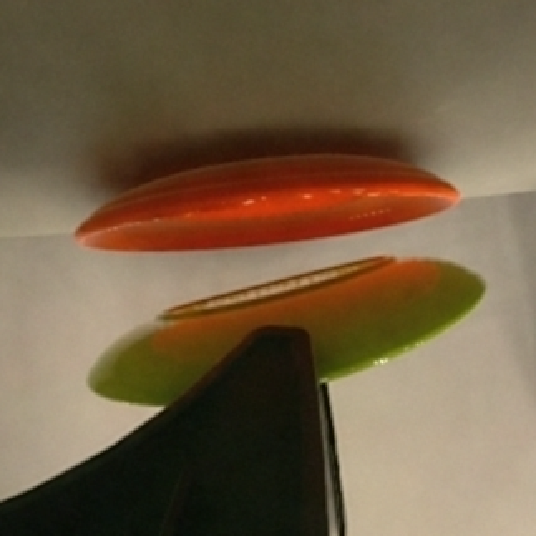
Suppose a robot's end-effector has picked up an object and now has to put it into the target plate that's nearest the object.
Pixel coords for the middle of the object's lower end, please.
(275, 284)

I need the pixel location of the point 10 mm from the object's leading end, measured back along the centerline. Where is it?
(281, 309)

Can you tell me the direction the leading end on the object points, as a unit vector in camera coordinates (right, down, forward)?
[-0.23, -0.96, 0.19]

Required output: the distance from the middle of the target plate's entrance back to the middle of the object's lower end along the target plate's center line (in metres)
0.0203

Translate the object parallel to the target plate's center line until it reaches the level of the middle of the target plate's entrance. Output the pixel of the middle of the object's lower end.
(269, 232)

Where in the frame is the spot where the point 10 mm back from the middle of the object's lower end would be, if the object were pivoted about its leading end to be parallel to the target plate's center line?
(277, 310)

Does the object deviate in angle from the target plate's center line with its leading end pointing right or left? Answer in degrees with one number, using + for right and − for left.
-8

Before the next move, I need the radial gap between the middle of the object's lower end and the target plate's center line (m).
0.0066

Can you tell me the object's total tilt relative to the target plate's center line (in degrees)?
8
